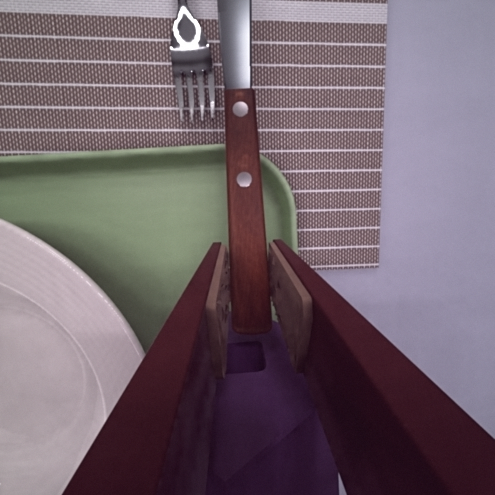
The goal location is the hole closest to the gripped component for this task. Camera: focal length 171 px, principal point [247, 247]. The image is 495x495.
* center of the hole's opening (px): [236, 356]
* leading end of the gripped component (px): [252, 331]
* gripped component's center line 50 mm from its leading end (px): [246, 214]
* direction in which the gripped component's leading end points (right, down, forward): [0.05, 1.00, 0.00]
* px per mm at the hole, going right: 2.5
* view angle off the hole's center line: 53°
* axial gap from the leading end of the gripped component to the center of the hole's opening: 6.5 mm
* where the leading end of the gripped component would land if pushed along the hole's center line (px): [253, 345]
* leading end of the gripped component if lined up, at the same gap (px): [234, 340]
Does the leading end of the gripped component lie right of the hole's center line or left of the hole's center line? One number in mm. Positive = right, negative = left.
7.6
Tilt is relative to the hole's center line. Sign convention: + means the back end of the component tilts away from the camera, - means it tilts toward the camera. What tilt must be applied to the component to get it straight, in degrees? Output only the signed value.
-5
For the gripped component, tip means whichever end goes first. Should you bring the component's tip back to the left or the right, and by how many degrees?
The right, 2°
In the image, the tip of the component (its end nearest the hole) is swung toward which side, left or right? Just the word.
left
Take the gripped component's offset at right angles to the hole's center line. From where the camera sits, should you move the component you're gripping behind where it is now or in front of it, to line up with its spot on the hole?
In front
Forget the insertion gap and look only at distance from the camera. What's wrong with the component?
Too far from the camera.
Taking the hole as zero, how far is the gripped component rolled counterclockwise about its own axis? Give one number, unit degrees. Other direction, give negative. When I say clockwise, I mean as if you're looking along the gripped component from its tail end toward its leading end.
-1
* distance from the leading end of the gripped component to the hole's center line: 9.1 mm
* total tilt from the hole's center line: 5°
